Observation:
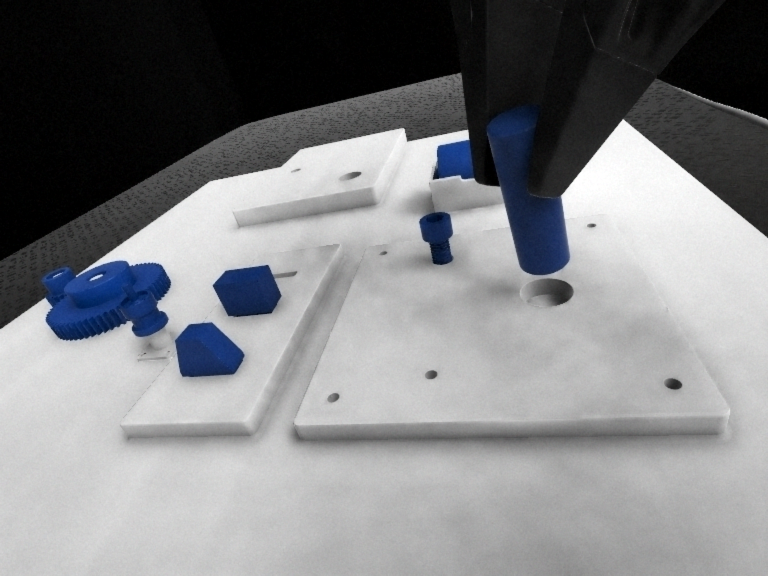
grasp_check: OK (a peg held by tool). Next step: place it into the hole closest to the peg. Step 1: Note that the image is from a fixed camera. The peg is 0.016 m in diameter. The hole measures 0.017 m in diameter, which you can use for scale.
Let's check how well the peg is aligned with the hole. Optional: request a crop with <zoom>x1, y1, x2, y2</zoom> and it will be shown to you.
<zoom>390, 40, 730, 380</zoom>
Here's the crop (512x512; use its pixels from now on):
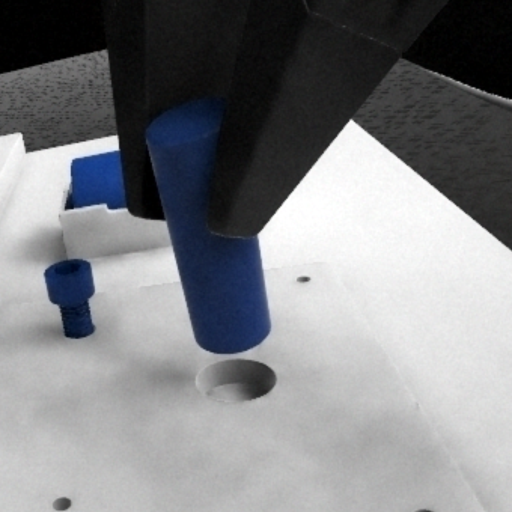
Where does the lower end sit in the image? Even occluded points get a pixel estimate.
[232, 330]
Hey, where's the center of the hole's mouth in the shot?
[235, 379]
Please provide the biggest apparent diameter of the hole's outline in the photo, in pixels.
80 px
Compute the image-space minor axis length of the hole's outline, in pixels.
42 px
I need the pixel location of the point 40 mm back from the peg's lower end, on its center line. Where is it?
[199, 166]
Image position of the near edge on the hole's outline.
[236, 401]
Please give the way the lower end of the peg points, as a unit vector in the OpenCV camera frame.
[0.37, 0.71, 0.60]
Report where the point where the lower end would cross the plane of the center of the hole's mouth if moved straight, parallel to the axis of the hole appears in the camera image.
[234, 380]
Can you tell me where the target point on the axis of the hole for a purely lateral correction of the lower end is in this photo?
[232, 329]
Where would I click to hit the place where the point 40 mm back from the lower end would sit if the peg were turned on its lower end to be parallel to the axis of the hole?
[222, 147]
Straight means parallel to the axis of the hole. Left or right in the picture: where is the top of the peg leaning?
Left
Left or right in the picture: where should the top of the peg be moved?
Right
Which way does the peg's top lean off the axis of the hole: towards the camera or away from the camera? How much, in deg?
towards, 10°
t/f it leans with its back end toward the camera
true
